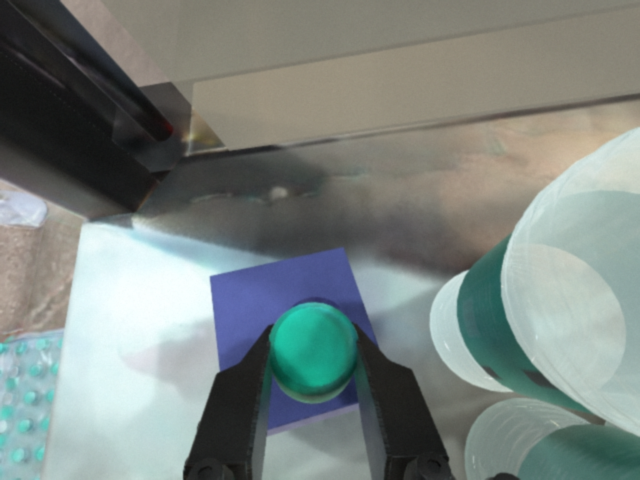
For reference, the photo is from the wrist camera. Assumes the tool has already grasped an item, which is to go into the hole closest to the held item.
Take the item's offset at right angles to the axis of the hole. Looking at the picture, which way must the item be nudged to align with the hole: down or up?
Up

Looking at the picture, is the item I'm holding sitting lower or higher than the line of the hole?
lower

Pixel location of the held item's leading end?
(312, 357)

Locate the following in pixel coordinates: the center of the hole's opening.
(315, 329)

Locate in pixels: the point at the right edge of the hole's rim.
(350, 330)

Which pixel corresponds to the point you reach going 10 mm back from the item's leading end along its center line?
(313, 350)

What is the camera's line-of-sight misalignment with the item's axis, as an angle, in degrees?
14

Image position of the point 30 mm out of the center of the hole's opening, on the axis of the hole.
(317, 305)

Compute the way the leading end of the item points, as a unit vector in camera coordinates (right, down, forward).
[-0.04, 0.54, 0.84]

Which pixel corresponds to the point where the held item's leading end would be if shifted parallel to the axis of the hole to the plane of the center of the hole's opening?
(312, 370)

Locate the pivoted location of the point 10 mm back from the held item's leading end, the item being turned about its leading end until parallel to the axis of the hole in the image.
(313, 350)

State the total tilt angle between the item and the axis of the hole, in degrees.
1
